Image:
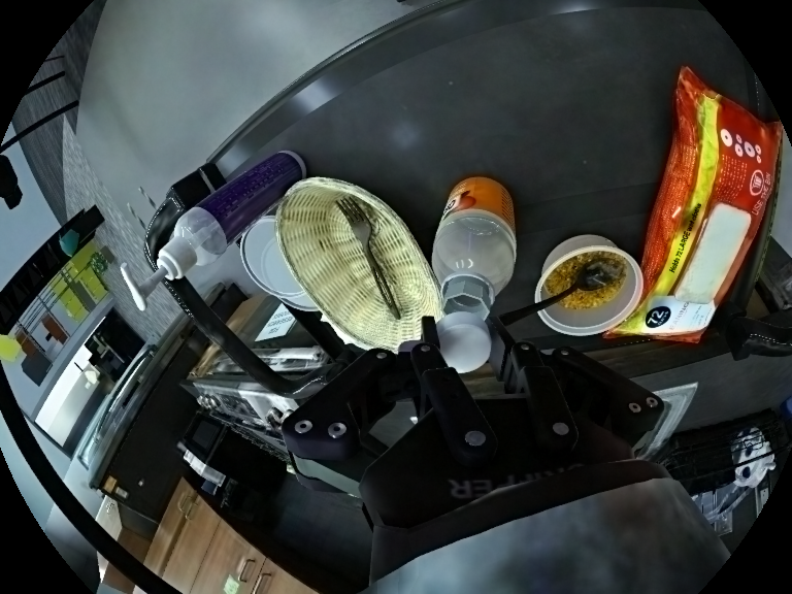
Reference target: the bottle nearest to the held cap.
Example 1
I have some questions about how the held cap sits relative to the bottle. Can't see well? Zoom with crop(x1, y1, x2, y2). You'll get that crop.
crop(420, 270, 530, 380)
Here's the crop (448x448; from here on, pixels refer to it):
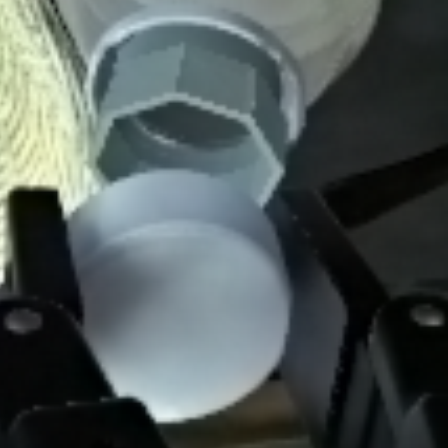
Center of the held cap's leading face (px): [163, 272]
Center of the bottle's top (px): [184, 169]
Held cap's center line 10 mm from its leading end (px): [170, 315]
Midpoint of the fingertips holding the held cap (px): [158, 248]
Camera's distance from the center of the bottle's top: 17.0 cm
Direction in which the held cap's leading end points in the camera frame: [0.09, -0.47, 0.88]
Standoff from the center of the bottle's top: 10.2 mm
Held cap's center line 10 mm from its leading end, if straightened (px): [153, 328]
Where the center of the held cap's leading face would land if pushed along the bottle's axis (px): [172, 218]
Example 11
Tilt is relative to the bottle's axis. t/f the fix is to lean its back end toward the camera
false
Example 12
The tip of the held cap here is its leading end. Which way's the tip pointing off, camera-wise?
Away from the camera.
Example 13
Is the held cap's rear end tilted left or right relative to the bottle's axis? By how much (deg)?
Right, 11°
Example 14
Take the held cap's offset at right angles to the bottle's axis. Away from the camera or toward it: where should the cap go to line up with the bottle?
Toward it
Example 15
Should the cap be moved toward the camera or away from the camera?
toward the camera
